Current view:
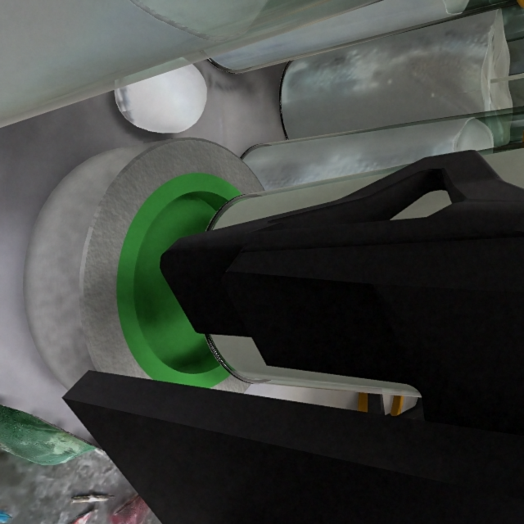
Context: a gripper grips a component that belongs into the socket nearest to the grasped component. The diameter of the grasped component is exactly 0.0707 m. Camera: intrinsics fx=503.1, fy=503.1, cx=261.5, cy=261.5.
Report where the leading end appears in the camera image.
[259, 287]
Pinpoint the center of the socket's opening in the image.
[206, 282]
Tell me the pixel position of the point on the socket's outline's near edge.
[133, 277]
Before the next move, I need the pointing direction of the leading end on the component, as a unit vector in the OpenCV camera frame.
[-0.81, 0.07, 0.58]
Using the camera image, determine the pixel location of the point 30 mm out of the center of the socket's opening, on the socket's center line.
[267, 286]
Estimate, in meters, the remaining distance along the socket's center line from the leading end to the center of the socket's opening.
0.0231 m
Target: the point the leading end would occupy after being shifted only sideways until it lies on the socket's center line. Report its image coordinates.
[252, 285]
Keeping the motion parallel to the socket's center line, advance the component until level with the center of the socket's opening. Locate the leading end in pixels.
[214, 284]
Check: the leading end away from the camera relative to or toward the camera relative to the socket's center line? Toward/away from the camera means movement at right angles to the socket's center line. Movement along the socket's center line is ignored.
away
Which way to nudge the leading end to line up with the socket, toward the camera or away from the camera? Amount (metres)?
toward, 0.0048 m
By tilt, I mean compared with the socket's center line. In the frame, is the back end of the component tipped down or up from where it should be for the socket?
up
